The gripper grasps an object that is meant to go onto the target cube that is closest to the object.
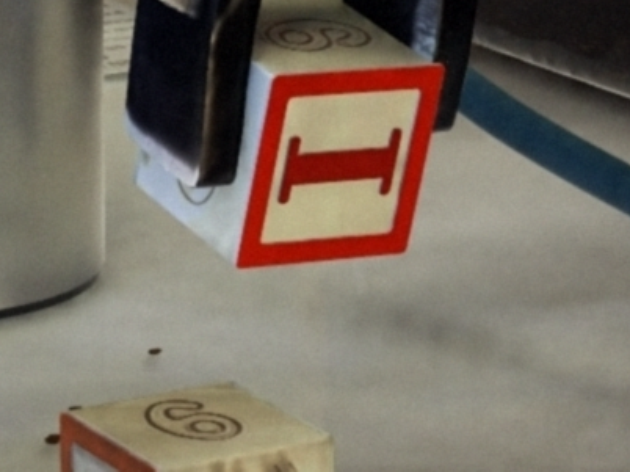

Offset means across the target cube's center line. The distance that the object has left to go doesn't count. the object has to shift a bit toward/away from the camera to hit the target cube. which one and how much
away, 4.5 mm
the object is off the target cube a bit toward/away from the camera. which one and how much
toward, 4.5 mm
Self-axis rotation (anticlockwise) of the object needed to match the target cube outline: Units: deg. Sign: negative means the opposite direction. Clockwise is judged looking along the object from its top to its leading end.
-1
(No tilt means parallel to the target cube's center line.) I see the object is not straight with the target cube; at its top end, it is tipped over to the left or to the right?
It is tipped to the right.
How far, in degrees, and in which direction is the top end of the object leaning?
9° to the right
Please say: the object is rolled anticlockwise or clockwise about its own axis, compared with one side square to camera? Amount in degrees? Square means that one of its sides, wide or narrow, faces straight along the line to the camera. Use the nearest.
35° anticlockwise
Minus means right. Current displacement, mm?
-10.6 mm
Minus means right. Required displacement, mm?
10.6 mm
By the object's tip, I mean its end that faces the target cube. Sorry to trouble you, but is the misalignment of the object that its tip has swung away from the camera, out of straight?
Yes
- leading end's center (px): (267, 218)
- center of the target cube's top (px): (195, 423)
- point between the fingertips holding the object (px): (287, 140)
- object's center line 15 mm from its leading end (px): (284, 123)
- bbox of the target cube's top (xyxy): [57, 378, 336, 470]
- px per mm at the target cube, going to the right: 6.7
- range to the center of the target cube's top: 58.3 cm
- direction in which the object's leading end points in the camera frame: [-0.15, 0.93, 0.33]
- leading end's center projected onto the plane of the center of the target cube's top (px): (266, 433)
